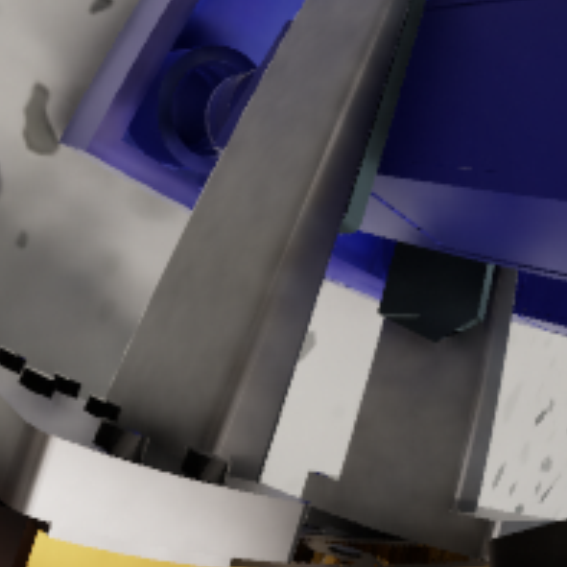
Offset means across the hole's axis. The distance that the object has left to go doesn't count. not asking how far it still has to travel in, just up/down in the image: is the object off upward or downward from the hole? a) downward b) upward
a

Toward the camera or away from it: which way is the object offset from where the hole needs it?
Away

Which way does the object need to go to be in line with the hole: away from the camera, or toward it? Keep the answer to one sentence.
It needs to go toward the camera.

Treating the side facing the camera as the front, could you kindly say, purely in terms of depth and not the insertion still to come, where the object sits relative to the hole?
Behind it
